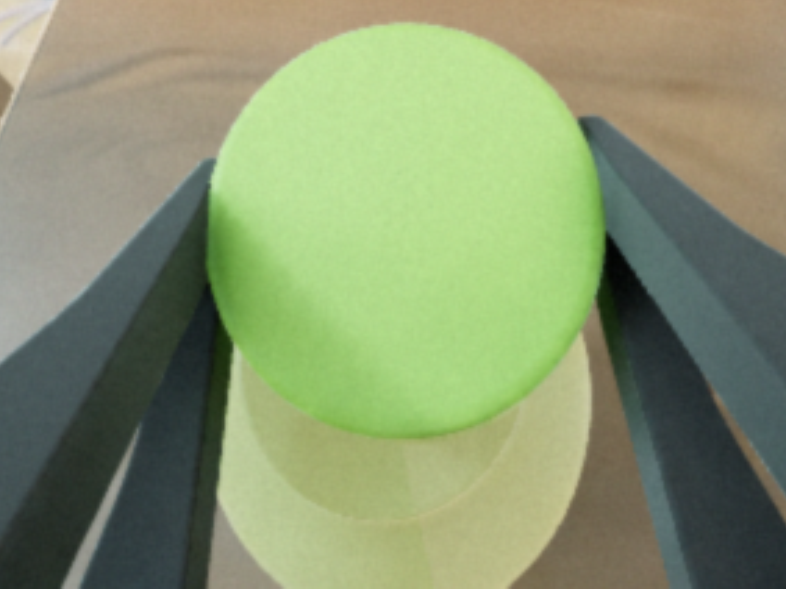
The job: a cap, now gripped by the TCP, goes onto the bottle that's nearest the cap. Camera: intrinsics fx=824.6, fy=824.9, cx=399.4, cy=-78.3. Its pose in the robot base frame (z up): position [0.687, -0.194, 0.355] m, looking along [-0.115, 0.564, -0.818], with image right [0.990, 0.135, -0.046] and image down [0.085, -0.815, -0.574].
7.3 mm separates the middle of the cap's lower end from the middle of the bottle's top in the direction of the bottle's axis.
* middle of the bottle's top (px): (381, 340)
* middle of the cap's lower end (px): (410, 242)
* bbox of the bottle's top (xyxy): [234, 192, 529, 523]
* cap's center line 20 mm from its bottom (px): (402, 205)
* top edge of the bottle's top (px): (383, 192)
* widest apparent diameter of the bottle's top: 331 px
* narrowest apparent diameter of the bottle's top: 294 px
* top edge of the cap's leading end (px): (409, 82)
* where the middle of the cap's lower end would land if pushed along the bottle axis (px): (412, 255)

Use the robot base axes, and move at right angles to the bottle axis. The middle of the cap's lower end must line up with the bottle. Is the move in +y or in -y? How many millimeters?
-y, 11.9 mm

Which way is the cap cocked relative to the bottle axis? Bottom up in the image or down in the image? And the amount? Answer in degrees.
up, 2°

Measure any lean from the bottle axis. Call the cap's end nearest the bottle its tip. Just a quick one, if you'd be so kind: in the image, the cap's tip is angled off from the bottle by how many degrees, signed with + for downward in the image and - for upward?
-2°

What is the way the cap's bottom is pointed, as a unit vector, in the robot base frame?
[0.01, 0.03, -1.00]

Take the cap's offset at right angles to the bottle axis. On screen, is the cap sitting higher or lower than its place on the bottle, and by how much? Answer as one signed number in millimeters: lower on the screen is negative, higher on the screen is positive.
+11.4 mm

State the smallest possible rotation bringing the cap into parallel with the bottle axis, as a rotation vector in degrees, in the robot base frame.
[-2, 1, 0]
